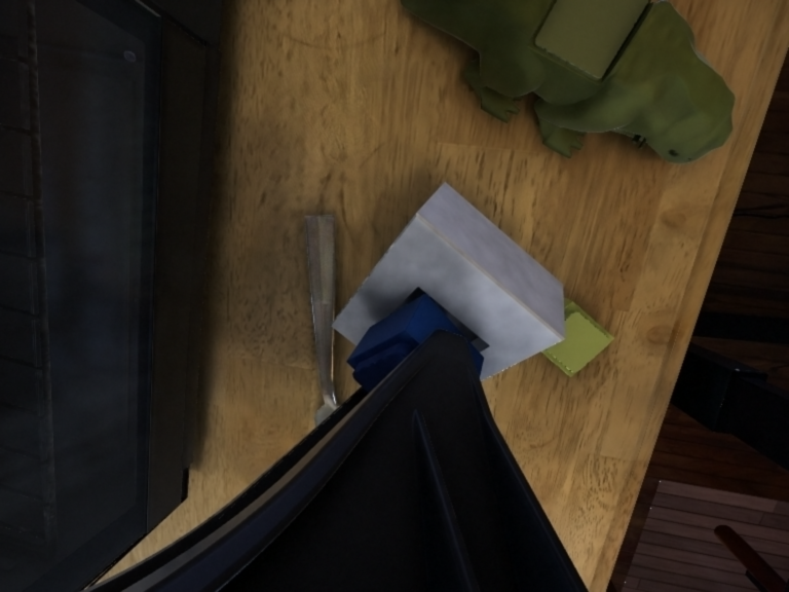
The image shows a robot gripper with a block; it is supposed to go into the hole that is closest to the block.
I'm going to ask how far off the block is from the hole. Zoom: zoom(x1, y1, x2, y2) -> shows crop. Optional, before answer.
zoom(330, 210, 550, 430)
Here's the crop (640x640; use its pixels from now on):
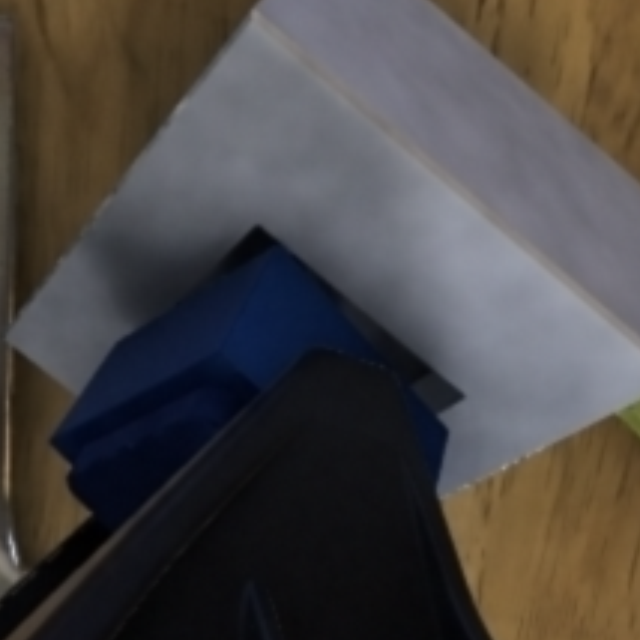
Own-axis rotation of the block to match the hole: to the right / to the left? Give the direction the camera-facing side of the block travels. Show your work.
Across its leading end, its midline runs from [189, 296] to [351, 466]
Matched to the hole, that would run from [176, 306] to [366, 458]
So it's rolled about 10° to the right
=> Left
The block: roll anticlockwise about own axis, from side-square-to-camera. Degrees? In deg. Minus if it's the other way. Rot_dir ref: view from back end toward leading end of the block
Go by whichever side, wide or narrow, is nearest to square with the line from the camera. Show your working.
Across its leading end, its midline runs from [189, 296] to [351, 466]
Square to the camera, that would run from [161, 331] to [388, 438]
So it's rolled about 30° clockwise
=> -30
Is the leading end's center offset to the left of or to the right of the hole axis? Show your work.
Leading end at [272, 383], hole at [283, 373]
Gap along the axis ≈ 2.3 mm
Pushed straight in, it lands at [278, 372]
Its miss has a component of 4.7 px to the left
Scale that way ≈ 7.74 px/mm
Offset = 4.7 / 7.74 = 0.6 mm
=> Left
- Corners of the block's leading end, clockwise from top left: [115, 341], [279, 241], [451, 430], [267, 495]
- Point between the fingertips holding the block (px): [254, 425]
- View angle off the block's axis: 47°
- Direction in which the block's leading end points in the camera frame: [0.37, -0.56, 0.74]
